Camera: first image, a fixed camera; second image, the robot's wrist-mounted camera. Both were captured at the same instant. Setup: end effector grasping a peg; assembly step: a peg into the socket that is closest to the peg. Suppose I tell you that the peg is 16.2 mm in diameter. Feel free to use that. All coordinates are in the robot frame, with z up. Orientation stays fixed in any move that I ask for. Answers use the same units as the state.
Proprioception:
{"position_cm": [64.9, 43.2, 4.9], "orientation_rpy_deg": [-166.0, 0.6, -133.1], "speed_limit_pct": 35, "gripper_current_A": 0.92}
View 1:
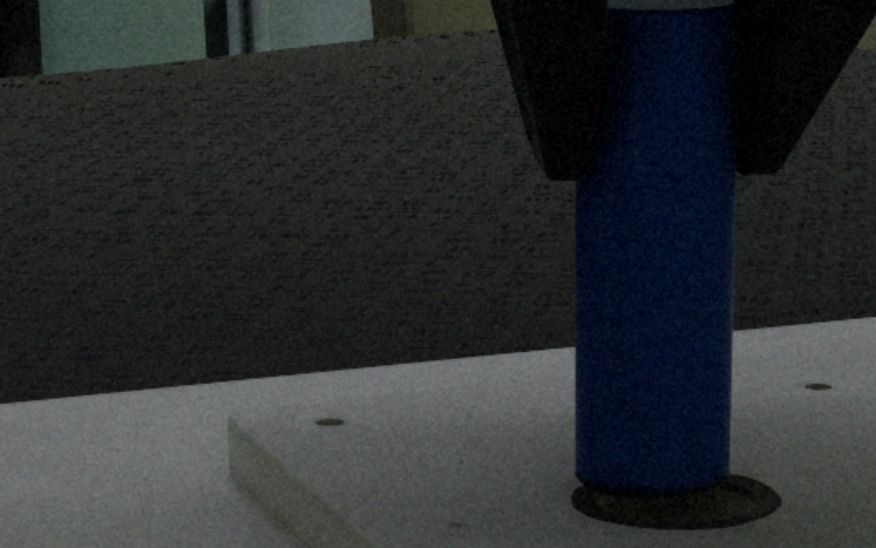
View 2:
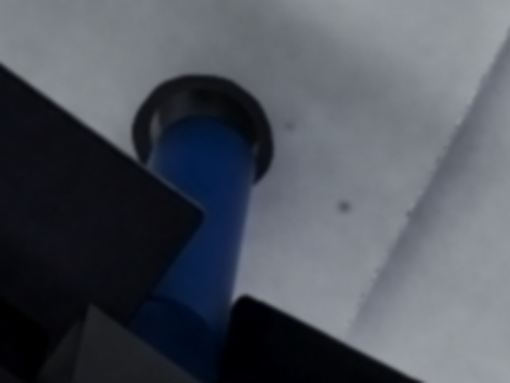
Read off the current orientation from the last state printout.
[-166.0, 0.6, -133.1]
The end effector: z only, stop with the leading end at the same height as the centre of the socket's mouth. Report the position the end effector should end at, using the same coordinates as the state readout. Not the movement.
[64.9, 43.2, 4.7]
